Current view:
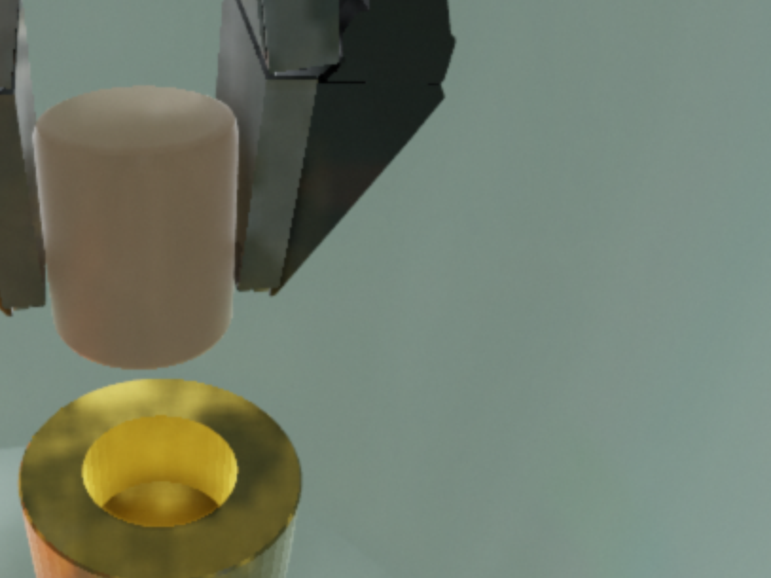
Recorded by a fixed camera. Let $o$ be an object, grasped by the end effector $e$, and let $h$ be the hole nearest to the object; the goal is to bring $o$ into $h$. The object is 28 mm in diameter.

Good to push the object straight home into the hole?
No. Move the object 0.002 m right and 0.001 m farther from the camera. Then guide it straight in.
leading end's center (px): (143, 319)
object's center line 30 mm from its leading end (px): (136, 140)
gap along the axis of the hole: 0.035 m
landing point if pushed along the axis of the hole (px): (147, 473)
